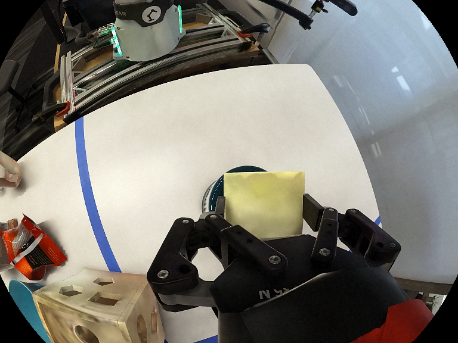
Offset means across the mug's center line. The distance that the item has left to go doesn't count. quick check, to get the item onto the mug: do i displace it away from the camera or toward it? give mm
toward the camera, 2.2 mm
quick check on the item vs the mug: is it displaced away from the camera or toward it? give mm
away from the camera, 2.2 mm
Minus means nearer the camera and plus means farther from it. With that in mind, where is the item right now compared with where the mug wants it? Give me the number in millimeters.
+2.2 mm
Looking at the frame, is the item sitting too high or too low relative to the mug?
Too low
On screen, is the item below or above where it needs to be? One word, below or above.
below
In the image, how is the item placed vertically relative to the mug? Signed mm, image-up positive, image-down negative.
-6.1 mm
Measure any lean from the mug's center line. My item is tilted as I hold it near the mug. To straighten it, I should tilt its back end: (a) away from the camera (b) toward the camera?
a
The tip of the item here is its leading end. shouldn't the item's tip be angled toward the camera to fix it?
yes
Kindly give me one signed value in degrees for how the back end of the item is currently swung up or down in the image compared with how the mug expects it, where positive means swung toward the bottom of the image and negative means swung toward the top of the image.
+11°
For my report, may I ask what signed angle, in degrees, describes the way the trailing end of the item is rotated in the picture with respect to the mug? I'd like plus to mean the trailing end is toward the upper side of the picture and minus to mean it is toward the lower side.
-11°
